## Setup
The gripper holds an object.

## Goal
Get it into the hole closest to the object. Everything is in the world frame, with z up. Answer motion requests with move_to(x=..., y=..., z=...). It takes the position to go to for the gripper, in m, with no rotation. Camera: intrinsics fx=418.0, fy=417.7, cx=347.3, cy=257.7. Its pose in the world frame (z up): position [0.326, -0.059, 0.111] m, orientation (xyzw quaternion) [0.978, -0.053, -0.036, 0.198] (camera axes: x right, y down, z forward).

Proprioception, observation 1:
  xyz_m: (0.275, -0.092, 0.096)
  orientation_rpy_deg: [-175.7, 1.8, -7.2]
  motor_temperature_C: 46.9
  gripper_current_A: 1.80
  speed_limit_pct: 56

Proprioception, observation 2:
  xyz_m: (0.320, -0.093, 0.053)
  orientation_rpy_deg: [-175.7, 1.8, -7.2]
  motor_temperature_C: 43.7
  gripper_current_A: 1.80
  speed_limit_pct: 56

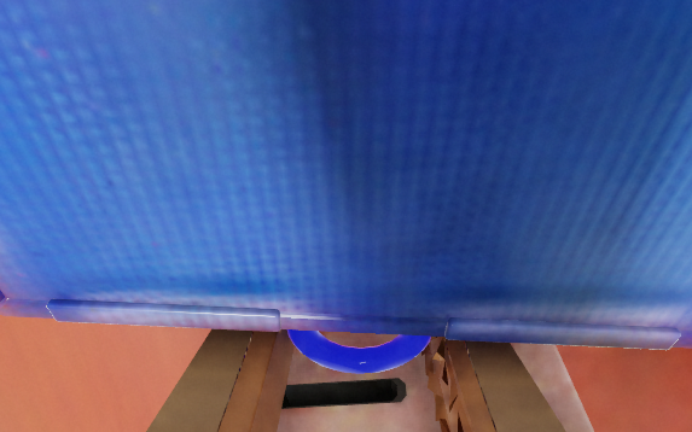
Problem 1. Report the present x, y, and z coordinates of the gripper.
(0.320, -0.093, 0.053)

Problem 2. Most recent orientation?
[-175.7, 1.8, -7.2]
